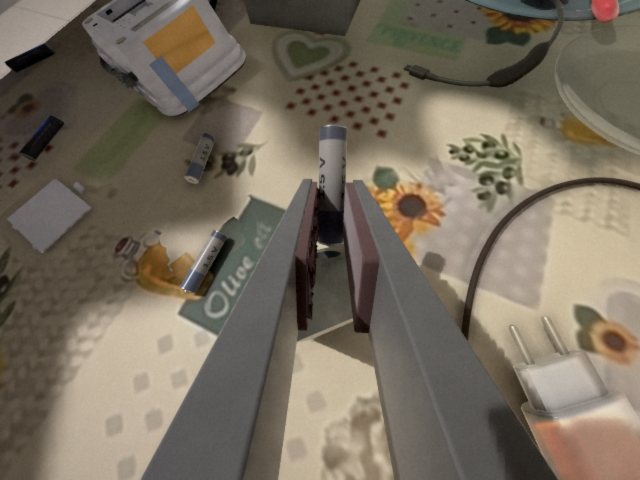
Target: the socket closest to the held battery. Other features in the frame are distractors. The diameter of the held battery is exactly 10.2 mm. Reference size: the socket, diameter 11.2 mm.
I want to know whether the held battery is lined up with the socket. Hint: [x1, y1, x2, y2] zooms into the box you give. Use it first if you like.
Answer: [270, 170, 400, 300]
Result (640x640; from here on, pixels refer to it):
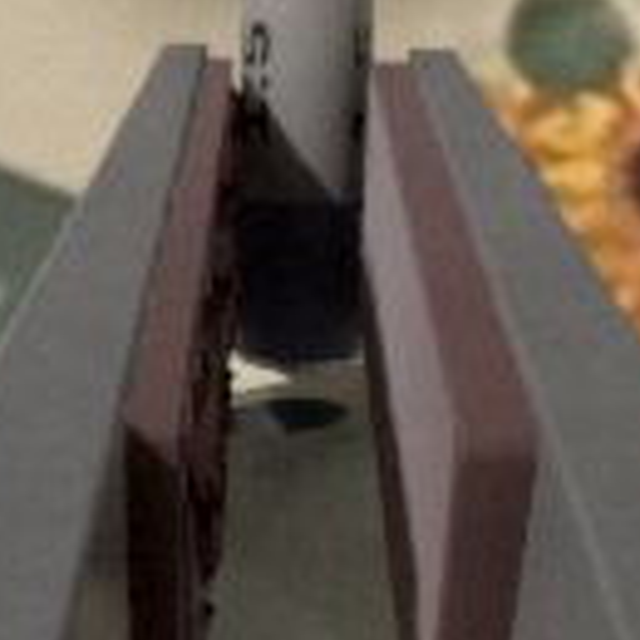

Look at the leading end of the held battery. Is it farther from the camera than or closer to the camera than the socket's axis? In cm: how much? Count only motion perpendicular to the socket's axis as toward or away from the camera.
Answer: 0.02 cm closer

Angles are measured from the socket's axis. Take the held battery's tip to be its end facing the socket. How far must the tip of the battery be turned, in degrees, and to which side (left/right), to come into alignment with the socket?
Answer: 5 degrees, right

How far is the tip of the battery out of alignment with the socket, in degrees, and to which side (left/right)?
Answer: 5 degrees, left

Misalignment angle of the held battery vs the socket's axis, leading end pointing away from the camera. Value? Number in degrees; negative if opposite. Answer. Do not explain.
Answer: -1
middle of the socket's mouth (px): (277, 415)
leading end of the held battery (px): (299, 374)
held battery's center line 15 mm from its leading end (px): (303, 187)
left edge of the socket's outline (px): (208, 420)
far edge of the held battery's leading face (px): (298, 361)
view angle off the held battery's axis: 78 degrees
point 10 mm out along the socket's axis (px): (268, 294)
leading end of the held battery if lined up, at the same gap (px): (274, 375)
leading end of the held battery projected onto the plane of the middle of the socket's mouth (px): (302, 414)
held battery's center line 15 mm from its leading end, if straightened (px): (285, 187)
